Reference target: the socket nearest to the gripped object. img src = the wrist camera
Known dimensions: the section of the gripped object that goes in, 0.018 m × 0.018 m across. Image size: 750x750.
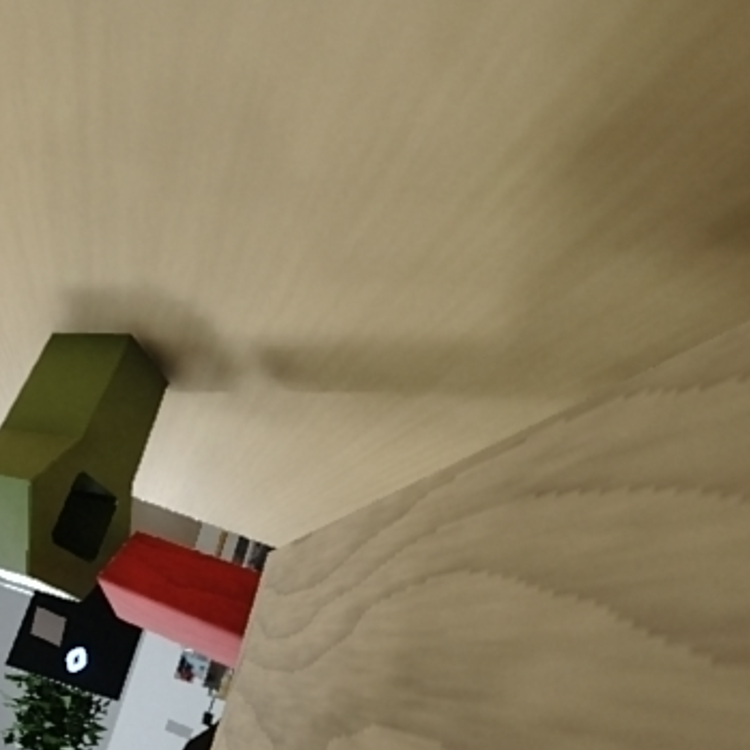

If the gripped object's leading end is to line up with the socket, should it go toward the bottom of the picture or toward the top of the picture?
Up
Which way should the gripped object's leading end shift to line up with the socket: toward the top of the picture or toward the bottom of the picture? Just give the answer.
Up
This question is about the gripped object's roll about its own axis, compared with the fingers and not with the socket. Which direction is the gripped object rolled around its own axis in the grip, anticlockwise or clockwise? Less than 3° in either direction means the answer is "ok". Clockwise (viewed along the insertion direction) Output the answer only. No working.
Clockwise
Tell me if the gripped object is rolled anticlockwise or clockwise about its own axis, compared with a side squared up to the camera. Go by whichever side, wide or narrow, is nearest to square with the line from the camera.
Clockwise
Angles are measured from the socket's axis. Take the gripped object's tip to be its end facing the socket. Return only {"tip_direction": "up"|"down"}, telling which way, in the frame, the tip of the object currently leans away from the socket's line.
{"tip_direction": "up"}
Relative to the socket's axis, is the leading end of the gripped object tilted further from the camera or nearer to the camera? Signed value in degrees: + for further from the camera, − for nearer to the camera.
2
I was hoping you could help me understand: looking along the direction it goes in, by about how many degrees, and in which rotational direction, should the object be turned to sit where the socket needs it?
22° counterclockwise
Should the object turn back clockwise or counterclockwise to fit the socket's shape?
counterclockwise
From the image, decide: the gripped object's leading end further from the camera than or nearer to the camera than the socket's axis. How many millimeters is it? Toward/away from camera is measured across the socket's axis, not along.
Further, 6.6 mm
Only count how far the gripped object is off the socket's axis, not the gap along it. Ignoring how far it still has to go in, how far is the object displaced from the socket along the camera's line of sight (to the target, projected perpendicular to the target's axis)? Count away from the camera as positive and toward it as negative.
+6.6 mm
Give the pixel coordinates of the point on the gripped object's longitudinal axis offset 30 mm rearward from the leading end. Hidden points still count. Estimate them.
[220, 609]
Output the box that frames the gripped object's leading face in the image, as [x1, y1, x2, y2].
[92, 526, 154, 618]
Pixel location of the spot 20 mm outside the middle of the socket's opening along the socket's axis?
[148, 531]
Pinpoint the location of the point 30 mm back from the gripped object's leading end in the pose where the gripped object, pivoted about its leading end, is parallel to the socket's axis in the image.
[225, 598]
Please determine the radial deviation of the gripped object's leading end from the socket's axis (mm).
13.3 mm
